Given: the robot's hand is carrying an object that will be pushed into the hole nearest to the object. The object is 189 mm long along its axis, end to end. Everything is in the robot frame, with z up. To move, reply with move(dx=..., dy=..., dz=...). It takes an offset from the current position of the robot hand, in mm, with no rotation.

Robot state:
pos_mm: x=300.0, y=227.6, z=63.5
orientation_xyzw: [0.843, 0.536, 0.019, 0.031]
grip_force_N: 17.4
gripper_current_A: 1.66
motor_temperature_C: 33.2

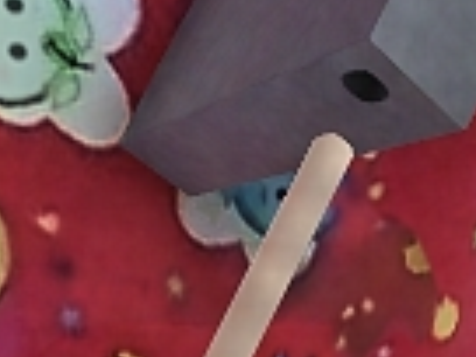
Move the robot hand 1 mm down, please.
move(dx=0.0, dy=0.0, dz=-1.0)
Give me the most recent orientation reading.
[0.843, 0.536, 0.019, 0.031]
